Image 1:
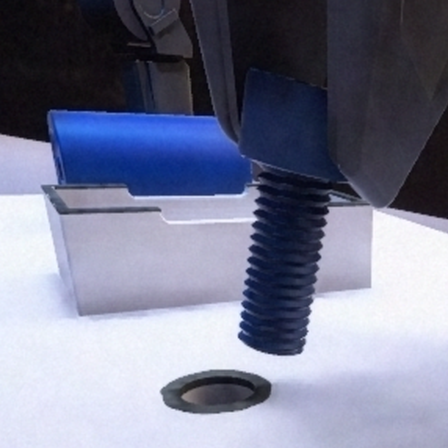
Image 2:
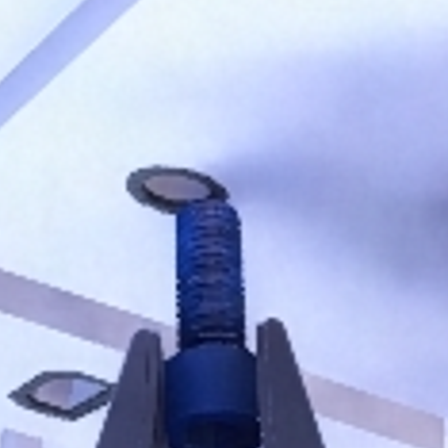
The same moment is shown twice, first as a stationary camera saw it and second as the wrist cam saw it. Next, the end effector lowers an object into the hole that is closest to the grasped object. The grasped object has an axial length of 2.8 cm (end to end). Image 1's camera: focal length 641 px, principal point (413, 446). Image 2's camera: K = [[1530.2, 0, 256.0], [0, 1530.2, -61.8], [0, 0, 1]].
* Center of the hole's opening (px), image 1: (217, 390)
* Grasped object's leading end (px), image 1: (271, 344)
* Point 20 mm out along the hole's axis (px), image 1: (200, 217)
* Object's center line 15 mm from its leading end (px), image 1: (290, 216)
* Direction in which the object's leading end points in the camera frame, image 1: [-0.24, 0.87, 0.43]
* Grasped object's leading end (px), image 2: (208, 218)
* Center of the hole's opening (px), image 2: (176, 191)
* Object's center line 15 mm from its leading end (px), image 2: (211, 329)
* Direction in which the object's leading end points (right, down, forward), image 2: [-0.05, -0.73, 0.68]
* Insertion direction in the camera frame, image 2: [0.11, -0.80, 0.59]
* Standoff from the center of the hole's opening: 5.5 mm
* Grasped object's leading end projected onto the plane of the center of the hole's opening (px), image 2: (213, 178)
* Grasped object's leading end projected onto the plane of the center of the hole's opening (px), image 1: (273, 386)
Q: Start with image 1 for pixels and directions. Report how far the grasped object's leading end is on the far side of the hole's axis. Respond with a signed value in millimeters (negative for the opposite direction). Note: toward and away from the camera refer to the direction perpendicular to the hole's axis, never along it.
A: 0.3
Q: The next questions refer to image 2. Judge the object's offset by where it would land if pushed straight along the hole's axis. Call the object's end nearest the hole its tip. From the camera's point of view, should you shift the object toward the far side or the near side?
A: The far side
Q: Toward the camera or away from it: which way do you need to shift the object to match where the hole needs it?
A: Away
